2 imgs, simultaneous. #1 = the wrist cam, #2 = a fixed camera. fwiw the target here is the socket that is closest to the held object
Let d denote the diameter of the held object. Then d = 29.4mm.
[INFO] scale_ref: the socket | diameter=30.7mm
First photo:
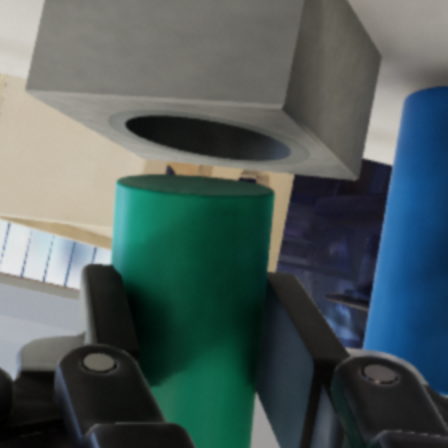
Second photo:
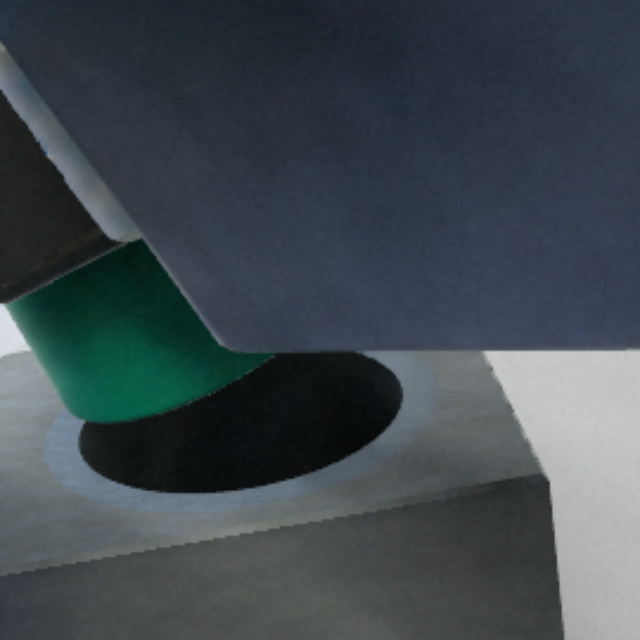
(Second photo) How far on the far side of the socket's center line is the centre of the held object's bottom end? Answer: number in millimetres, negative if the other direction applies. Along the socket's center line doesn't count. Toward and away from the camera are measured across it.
1
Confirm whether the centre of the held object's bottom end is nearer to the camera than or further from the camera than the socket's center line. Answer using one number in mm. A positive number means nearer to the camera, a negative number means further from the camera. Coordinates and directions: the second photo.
-1
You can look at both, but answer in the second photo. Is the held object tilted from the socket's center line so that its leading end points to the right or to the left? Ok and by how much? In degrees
17 degrees right
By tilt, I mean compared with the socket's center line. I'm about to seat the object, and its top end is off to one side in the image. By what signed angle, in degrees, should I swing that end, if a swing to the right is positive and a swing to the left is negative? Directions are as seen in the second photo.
17°
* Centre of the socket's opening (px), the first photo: x=206, y=139
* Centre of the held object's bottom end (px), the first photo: x=194, y=184
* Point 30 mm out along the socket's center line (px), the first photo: x=174, y=298
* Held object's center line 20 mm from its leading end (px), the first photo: x=186, y=287
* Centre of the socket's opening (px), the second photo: x=238, y=413
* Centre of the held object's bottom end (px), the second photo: x=204, y=331
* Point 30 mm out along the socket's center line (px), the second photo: x=184, y=105
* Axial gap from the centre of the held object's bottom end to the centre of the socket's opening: 8 mm
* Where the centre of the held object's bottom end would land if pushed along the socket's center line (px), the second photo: x=219, y=410
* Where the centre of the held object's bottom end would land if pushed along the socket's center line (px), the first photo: x=203, y=141
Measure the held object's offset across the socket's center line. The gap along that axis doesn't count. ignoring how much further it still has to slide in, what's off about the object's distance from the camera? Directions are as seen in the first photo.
it's too far
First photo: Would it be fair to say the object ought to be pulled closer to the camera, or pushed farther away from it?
pulled
